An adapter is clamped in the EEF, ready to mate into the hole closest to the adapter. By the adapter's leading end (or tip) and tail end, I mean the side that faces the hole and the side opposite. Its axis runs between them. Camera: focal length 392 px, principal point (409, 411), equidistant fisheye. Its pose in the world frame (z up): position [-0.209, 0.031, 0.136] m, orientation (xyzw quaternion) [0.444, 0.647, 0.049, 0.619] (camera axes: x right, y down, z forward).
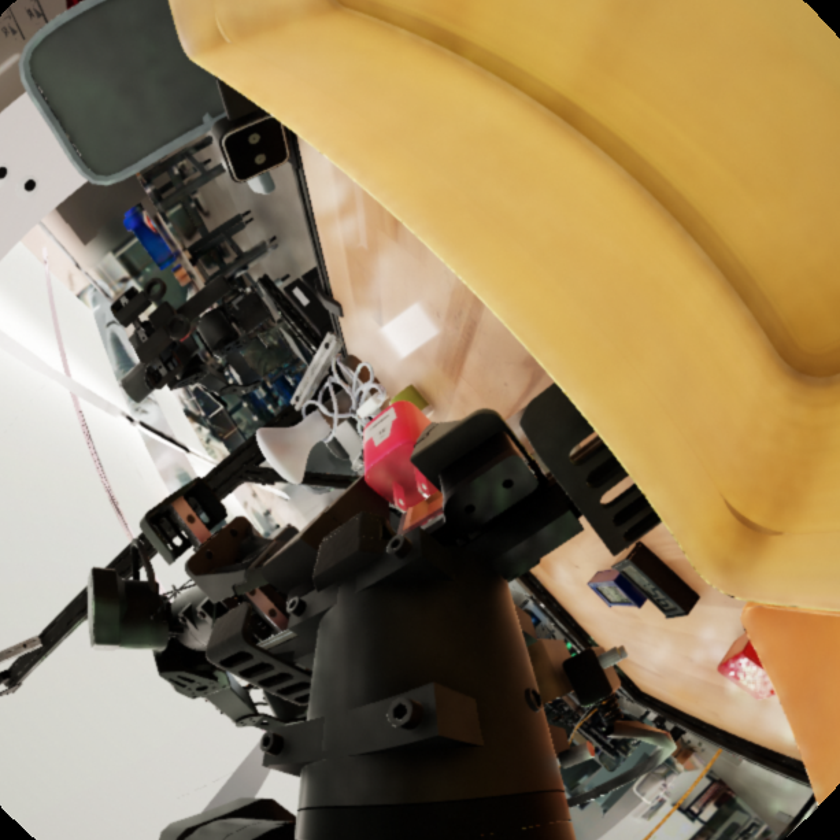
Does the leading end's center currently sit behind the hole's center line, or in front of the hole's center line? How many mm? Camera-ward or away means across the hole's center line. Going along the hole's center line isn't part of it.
Can't tell exactly from this view: somewhere between 2.0 mm behind and 12.0 mm behind. A closer look or another angle would help.

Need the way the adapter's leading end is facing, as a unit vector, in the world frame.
[0.80, 0.56, -0.20]

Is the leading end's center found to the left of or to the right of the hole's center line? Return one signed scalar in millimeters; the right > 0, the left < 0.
-0.7

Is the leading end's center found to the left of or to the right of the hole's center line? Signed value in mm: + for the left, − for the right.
0.7

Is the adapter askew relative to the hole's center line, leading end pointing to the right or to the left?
Right

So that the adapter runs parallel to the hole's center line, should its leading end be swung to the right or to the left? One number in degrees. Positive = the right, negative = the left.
-8

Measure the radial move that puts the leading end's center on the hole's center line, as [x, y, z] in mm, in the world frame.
[-3.6, 2.7, 0.1]

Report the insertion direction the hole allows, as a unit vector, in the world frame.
[0.60, 0.80, 0.00]

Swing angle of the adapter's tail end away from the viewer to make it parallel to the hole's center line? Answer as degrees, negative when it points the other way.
20

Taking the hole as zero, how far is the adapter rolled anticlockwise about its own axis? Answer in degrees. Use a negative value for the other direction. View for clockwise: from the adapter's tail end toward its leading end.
-1

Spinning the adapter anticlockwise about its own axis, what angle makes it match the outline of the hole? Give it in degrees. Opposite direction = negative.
1

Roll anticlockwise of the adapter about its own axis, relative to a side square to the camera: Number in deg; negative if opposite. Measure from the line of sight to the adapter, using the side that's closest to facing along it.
-22
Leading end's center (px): (424, 471)
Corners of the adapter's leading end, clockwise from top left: (403, 462), (437, 437), (451, 482), (410, 509)
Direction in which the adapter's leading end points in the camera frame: [0.64, 0.63, 0.45]
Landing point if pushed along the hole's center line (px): (437, 487)
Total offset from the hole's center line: 4.5 mm
